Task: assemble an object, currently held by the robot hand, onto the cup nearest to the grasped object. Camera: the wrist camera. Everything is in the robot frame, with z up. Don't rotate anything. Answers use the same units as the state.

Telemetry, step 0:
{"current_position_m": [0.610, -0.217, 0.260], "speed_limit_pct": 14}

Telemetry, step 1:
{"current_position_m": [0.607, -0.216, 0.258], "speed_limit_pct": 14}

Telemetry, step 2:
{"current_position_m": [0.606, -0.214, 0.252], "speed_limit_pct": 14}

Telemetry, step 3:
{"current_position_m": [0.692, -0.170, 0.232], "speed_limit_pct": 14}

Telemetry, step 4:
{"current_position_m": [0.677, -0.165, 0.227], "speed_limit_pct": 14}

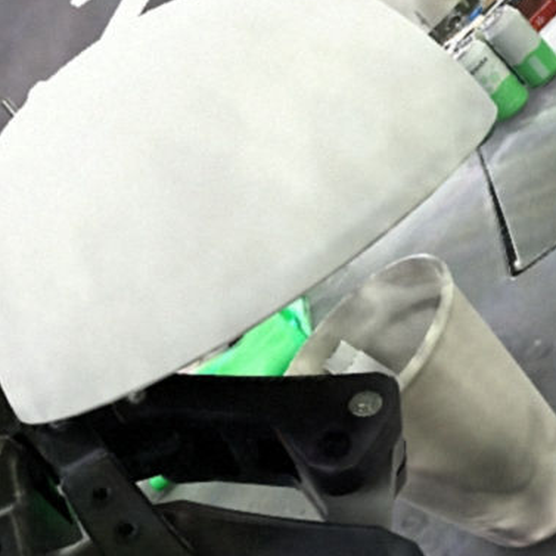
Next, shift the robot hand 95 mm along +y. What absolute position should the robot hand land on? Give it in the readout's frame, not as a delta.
[0.677, -0.070, 0.227]
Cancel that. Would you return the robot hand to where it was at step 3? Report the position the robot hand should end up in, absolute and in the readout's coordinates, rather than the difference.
[0.692, -0.170, 0.232]
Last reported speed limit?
14%
